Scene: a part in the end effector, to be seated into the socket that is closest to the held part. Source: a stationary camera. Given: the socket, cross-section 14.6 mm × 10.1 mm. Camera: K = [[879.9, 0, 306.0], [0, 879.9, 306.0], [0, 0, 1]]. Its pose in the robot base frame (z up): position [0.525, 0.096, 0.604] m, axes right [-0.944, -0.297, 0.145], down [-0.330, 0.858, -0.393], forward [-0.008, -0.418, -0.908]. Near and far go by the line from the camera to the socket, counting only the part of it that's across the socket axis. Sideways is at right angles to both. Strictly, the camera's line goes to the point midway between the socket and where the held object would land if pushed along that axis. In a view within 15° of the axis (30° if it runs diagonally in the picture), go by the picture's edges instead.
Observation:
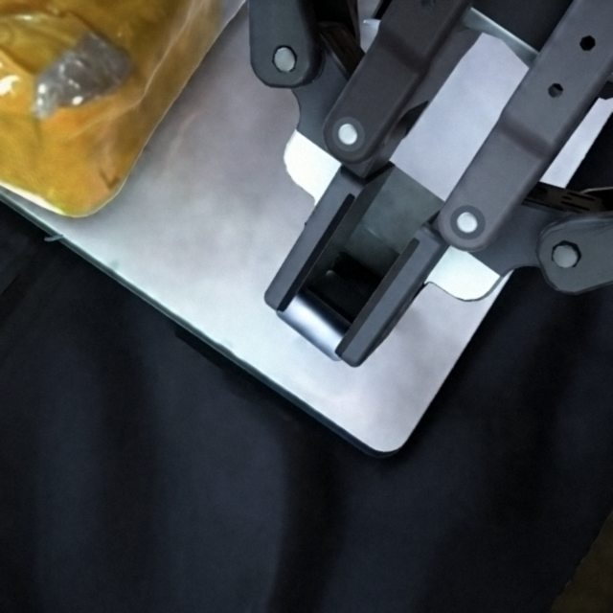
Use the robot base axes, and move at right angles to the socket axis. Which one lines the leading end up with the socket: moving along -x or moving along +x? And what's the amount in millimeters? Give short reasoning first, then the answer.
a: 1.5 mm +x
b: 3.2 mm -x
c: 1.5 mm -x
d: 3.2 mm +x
Move right ≈ 0.3 mm, along [-0.92, 0.37, -0.13]
Move to the far side ≈ -4.7 mm, along [0.25, 0.29, -0.92]
x: 0.3 × -0.92 + -4.7 × 0.25 = -1.5 mm
So: c

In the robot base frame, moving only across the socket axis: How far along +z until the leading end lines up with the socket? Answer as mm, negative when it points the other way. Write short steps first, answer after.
Move right ≈ 0.3 mm, along [-0.92, 0.37, -0.13]
Move to the far side ≈ -4.7 mm, along [0.25, 0.29, -0.92]
z: 0.3 × -0.13 + -4.7 × -0.92 = 4.3 mm
So: 4.3

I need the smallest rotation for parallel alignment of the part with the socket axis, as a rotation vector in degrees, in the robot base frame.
[-21, 8, -2]

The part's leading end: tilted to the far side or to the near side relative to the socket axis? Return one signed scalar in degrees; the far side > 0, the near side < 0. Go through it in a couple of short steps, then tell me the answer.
If it were straight, the part would be seen about 44° from end-on
It's seen about 22° from end-on
Its back end leans 44 - 22 = 22° to the near side, so its leading end points to the far side
So: 22

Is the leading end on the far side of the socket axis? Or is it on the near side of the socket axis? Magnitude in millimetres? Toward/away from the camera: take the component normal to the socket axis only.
4.7 mm to the far side

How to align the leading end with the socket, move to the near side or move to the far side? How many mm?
4.7 mm to the near side

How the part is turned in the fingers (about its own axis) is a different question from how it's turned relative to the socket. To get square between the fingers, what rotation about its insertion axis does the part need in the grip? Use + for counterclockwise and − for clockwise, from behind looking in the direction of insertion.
2°

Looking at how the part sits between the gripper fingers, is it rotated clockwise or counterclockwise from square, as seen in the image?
Clockwise

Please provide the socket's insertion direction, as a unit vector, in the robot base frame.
[-0.30, -0.89, -0.36]

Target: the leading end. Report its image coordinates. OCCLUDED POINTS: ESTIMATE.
[341, 296]

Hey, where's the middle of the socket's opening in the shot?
[358, 280]

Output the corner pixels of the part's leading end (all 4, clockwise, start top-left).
[330, 267], [372, 300], [353, 325], [311, 293]

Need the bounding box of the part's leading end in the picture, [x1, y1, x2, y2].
[311, 267, 372, 325]

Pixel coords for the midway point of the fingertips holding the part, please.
[324, 319]

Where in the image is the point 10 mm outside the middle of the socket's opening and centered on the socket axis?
[338, 301]

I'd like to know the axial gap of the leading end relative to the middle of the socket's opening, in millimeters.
3.1

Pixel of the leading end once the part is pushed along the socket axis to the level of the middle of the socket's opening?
[347, 290]

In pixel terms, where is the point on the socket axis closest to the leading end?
[352, 287]

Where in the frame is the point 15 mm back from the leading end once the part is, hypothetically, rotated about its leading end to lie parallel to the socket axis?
[312, 329]
